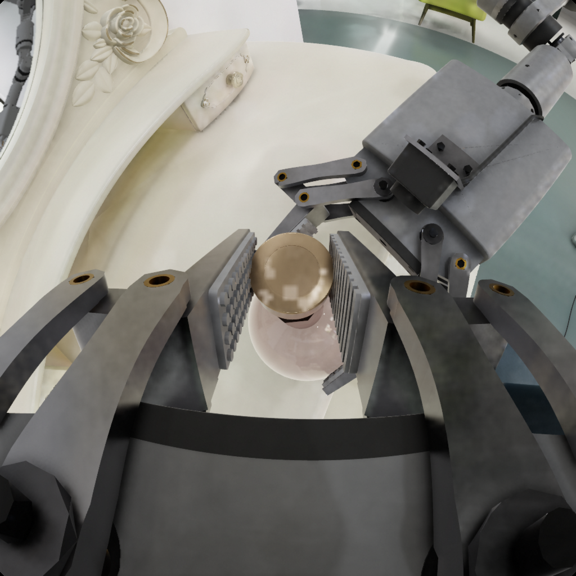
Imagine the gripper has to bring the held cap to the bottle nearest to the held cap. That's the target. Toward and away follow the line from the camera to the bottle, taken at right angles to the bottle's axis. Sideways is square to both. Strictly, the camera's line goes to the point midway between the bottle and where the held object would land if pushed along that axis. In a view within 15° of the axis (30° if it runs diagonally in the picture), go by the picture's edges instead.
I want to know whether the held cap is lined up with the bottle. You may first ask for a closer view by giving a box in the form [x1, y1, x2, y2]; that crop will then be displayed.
[250, 230, 360, 340]
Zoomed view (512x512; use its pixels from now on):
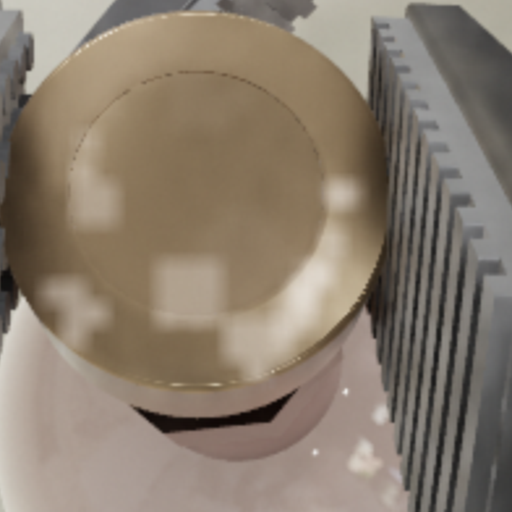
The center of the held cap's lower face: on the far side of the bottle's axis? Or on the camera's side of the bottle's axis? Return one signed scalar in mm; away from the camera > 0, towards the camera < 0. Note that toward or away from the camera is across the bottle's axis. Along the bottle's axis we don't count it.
3.2
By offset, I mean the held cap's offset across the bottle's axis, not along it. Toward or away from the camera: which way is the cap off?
Away from the camera
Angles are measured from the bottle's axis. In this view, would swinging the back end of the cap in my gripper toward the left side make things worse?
No
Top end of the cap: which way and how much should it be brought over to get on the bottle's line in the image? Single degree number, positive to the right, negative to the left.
-6°
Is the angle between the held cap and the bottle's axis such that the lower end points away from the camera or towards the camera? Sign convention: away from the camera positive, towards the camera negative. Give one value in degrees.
4
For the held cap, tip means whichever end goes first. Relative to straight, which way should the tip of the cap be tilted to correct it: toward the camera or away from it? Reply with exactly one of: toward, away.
toward
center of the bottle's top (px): [206, 298]
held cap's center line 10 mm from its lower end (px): [196, 208]
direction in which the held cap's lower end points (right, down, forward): [0.03, 0.24, 0.97]
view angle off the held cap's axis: 15°
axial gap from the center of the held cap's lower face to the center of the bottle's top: 5.0 mm
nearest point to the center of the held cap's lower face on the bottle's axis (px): [198, 285]
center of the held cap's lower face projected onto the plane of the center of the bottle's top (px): [206, 258]
